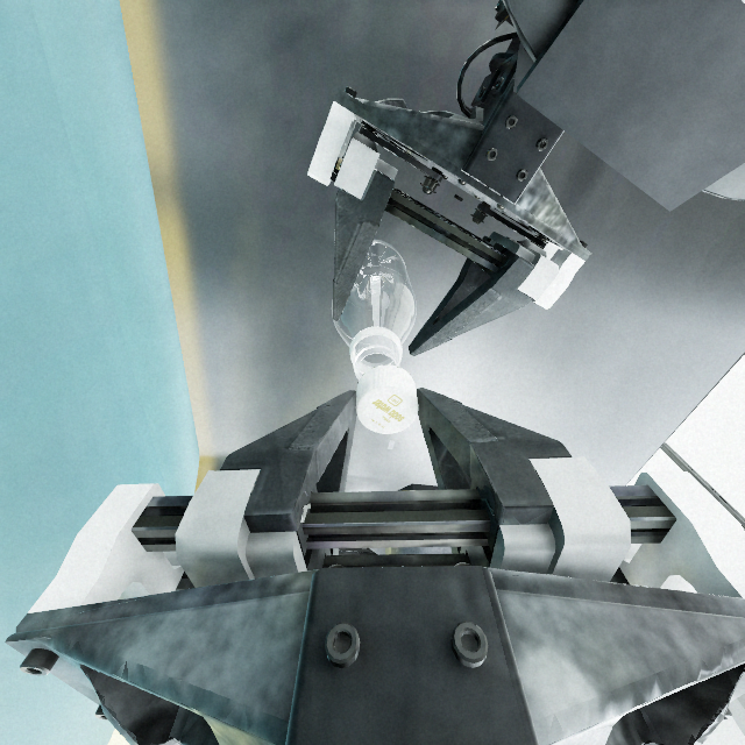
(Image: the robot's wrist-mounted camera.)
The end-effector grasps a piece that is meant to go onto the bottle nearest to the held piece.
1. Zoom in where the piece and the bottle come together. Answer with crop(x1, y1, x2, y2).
crop(330, 320, 450, 440)
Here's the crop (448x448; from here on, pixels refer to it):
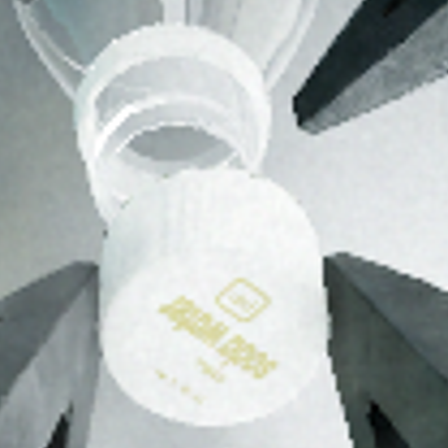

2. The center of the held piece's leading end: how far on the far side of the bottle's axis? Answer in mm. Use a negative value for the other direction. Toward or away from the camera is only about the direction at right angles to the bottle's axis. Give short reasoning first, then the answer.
Leading end at (209, 259), bottle at (175, 188)
Gap along the axis ≈ 14.8 mm
Pushed straight on, it lands at (205, 200)
Its miss has a component of 13.6 px away from the camera
Scale that way ≈ 5.62 px/mm
Offset = 13.6 / 5.62 = 2.4 mm
=> +2.4
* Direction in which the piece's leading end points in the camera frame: [0.01, -0.53, 0.85]
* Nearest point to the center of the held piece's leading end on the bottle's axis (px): (178, 247)
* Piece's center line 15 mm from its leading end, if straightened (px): (215, 327)
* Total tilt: 2 degrees
